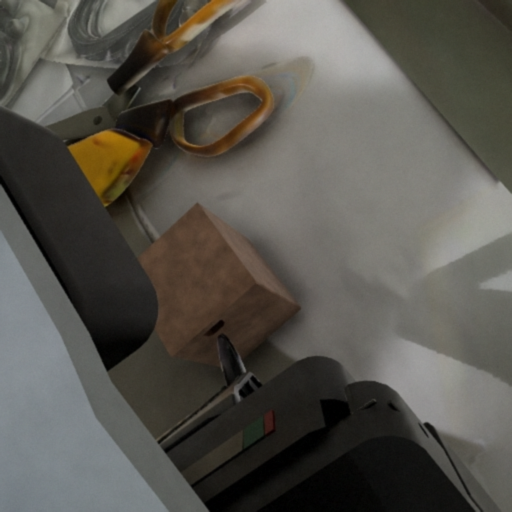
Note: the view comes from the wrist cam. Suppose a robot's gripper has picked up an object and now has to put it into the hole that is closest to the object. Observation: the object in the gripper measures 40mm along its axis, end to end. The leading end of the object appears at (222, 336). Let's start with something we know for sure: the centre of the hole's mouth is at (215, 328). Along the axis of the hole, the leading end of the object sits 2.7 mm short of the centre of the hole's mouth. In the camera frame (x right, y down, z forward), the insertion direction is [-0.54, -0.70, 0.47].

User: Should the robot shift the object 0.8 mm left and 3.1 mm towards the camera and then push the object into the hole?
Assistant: No. Swing the object's back end 11.3° right and 11.8° away from the camera, pivoting on its leading end. Then make that move, and slide it straight in.
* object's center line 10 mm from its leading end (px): (231, 359)
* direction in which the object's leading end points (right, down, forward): [-0.32, -0.69, 0.65]
